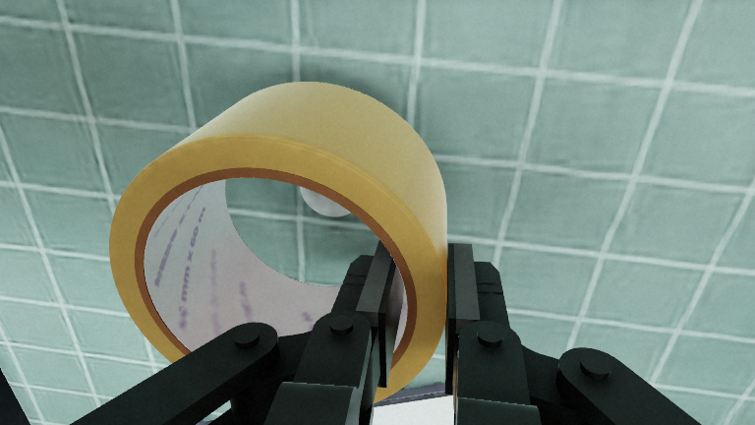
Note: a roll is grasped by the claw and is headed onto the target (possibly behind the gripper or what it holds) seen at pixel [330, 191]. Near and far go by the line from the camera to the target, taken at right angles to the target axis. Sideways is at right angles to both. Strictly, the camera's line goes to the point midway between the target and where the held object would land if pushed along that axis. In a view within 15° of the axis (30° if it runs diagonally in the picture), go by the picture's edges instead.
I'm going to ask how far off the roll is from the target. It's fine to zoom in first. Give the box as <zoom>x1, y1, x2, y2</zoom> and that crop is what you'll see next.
<zoom>140, 0, 560, 420</zoom>
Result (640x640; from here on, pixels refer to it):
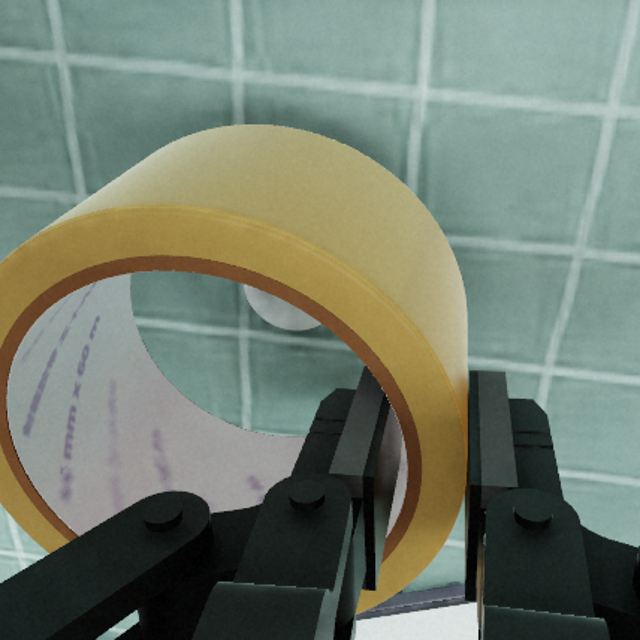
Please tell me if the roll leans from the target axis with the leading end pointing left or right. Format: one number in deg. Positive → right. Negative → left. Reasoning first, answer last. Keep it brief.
Leading end at [274, 316]
50 mm back along its center line: [210, 443]
If it were straight, that would be at [214, 446]
The difference has a component of 4.5 px left
At about 5.42 px/mm, that's 4.5 / 5.42 = 0.8 mm
Its tail end leans asin(0.8 / 50) = 1° that way, so its leading end points right
Answer: +1
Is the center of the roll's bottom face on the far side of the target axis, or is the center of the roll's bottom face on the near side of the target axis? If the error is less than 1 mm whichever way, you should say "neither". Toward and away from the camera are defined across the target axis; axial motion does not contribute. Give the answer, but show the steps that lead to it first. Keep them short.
Leading end at [274, 316], target at [290, 291]
Gap along the axis ≈ 27.7 mm
Pushed straight on, it lands at [296, 269]
Its miss has a component of 22.4 px to the near side
Scale that way ≈ 3.09 px/mm
Offset = 22.4 / 3.09 = 7.2 mm
Answer: Near side
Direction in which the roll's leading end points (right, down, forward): [0.13, -0.48, 0.87]
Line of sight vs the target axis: 30 deg
